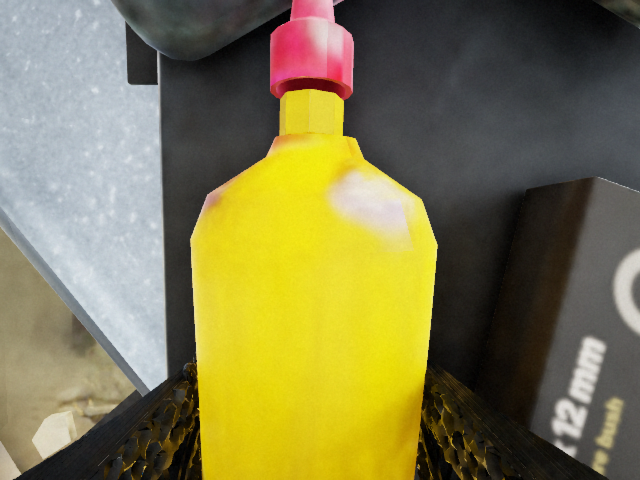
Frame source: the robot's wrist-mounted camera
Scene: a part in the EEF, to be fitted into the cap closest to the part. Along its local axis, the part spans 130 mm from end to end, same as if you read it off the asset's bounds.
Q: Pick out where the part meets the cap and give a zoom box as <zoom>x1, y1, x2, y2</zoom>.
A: <zoom>130, 0, 430, 300</zoom>
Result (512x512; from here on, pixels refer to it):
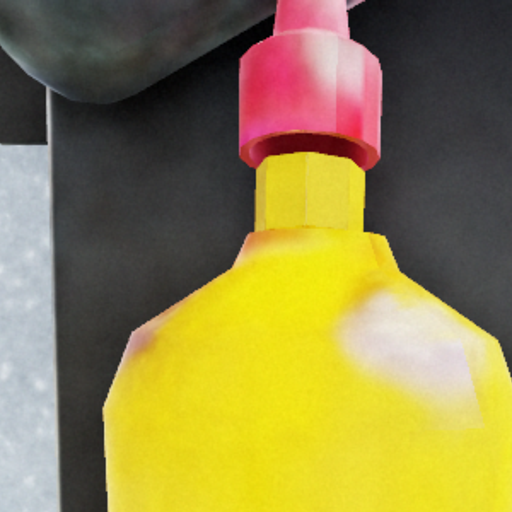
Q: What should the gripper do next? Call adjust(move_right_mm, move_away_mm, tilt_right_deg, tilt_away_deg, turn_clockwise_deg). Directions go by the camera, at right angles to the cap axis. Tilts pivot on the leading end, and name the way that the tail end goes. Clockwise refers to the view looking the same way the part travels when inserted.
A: adjust(-0.3, 0.6, -1, 0, 0)
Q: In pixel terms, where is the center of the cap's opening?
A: [309, 156]
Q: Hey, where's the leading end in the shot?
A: [310, 171]
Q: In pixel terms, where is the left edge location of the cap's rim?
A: [249, 153]
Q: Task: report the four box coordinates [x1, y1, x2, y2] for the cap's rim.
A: [249, 131, 368, 176]
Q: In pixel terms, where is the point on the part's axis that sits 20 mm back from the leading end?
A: [306, 315]
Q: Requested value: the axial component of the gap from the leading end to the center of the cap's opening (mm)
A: 2.2
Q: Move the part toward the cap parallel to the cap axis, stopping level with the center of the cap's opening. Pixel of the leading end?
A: [311, 155]
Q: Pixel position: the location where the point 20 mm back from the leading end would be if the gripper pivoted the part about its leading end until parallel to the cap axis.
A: [305, 315]
